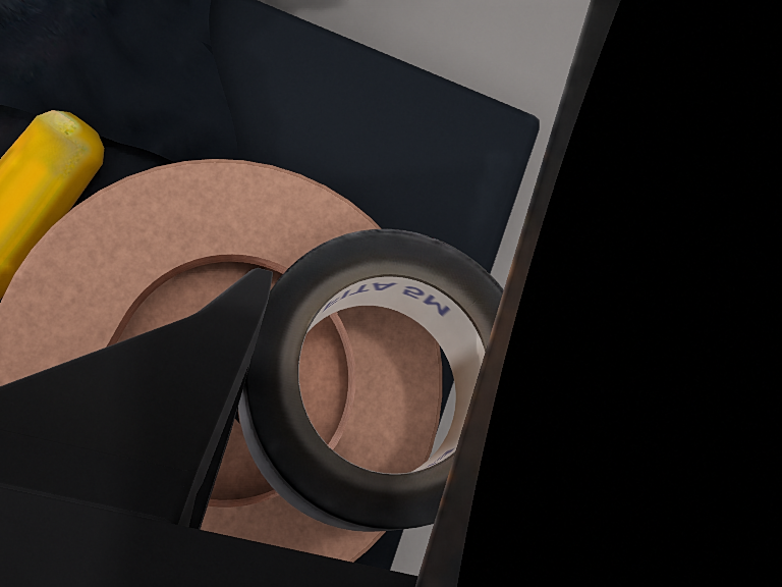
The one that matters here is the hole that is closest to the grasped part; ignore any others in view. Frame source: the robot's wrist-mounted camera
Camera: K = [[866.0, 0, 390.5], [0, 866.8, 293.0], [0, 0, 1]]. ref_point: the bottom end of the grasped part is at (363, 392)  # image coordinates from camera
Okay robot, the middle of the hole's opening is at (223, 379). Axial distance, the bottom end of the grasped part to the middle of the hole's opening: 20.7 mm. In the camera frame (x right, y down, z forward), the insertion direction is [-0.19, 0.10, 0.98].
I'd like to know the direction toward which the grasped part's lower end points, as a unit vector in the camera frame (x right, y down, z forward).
[-0.22, 0.26, 0.94]

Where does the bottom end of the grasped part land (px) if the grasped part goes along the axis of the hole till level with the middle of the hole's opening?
(347, 391)

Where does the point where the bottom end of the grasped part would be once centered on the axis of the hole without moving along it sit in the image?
(223, 379)

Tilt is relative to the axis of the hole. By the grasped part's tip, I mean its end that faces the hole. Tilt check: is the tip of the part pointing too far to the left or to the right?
left

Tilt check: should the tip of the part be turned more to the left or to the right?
right

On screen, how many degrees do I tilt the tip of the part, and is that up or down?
9°, up

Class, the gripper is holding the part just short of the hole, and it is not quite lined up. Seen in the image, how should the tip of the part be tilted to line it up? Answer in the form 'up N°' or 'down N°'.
up 9°

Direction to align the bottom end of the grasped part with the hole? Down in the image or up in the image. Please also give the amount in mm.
Up, 2 mm

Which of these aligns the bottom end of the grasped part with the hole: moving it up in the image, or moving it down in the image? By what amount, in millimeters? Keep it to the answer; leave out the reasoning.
Up, 2 mm

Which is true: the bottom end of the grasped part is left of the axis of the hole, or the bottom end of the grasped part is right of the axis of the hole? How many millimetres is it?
Right, 25 mm

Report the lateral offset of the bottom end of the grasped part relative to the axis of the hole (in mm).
25 mm
